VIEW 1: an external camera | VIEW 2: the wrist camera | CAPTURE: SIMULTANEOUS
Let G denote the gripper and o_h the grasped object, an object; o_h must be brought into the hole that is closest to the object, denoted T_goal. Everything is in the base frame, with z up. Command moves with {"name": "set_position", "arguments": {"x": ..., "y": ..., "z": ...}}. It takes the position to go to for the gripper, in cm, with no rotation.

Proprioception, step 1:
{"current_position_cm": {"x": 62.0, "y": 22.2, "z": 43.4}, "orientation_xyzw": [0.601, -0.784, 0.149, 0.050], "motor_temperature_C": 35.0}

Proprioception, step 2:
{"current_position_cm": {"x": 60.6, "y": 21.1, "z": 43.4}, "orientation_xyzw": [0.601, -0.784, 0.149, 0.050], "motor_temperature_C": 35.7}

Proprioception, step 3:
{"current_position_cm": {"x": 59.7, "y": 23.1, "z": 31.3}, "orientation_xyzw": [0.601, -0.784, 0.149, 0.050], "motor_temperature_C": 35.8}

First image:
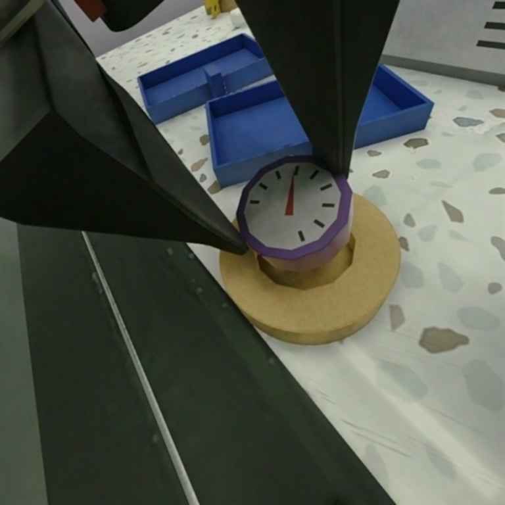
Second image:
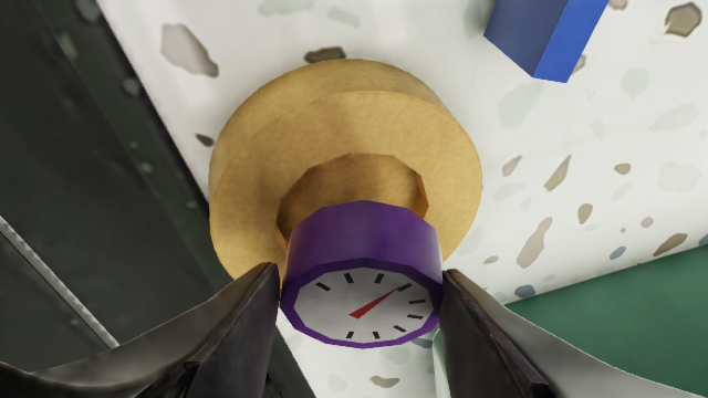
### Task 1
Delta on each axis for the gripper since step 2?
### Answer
{"x": -0.9, "y": 2.0, "z": -12.1}
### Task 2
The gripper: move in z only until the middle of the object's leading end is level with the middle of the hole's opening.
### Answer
{"name": "set_position", "arguments": {"x": 59.7, "y": 23.1, "z": 29.6}}
